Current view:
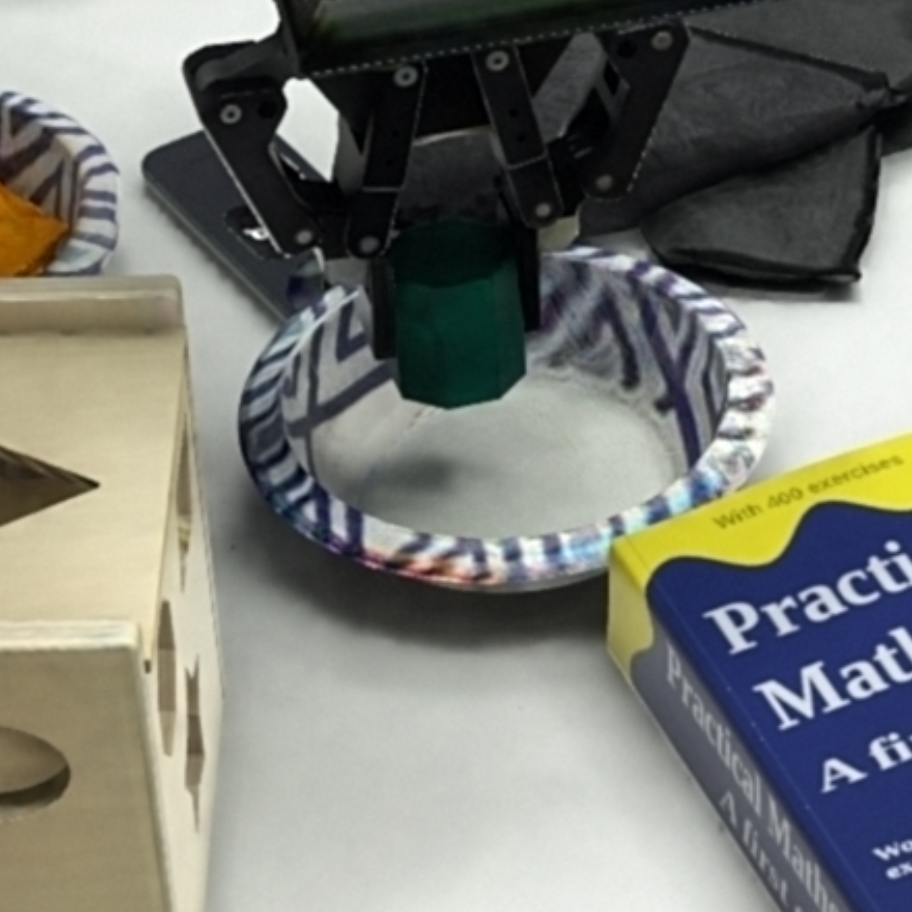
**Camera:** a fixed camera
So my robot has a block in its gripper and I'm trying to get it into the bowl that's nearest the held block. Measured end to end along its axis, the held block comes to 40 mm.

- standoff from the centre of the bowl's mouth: 3 mm
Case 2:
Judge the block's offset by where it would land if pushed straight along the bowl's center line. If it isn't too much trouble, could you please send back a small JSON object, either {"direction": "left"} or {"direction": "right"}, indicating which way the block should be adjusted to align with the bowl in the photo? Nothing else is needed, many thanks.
{"direction": "right"}
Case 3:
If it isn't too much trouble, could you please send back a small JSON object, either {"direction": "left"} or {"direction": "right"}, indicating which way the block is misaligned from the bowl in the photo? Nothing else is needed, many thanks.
{"direction": "left"}
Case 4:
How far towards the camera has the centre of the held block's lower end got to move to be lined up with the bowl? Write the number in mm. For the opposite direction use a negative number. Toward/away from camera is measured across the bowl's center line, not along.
5
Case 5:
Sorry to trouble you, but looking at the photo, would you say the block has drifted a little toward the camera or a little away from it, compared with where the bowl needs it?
away
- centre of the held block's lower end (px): (458, 374)
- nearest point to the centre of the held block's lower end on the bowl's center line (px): (504, 383)
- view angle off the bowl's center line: 50.8°
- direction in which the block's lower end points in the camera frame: [0.06, 0.86, 0.50]
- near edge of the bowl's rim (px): (514, 539)
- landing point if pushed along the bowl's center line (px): (458, 383)
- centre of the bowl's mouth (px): (504, 392)
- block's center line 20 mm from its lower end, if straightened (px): (454, 319)
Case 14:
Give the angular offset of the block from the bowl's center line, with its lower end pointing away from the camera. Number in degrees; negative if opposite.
-8.2
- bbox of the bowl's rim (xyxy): [283, 257, 727, 538]
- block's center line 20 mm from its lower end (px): (452, 313)
